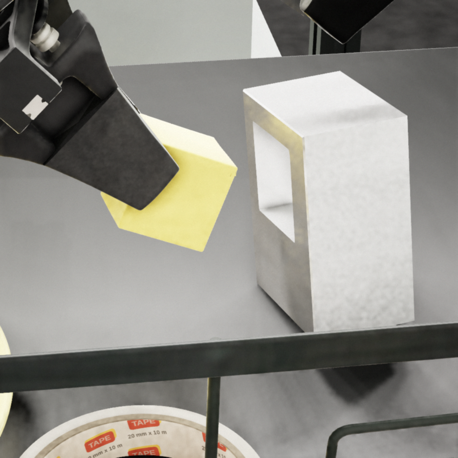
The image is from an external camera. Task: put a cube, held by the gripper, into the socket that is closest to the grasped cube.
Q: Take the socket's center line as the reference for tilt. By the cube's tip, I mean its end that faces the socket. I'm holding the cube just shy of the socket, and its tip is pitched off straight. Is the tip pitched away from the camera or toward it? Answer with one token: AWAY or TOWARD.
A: AWAY

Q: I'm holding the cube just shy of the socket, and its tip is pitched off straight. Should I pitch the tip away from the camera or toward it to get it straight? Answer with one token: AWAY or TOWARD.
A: TOWARD

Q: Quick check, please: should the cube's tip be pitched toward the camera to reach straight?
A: Yes

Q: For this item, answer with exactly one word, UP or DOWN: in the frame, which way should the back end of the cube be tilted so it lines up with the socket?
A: DOWN

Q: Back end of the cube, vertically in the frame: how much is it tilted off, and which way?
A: 27°, up

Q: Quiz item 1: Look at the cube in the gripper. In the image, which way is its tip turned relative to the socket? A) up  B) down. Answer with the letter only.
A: B

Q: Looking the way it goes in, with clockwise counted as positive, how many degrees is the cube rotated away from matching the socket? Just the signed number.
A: +2

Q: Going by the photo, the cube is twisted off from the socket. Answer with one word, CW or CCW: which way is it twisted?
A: CW
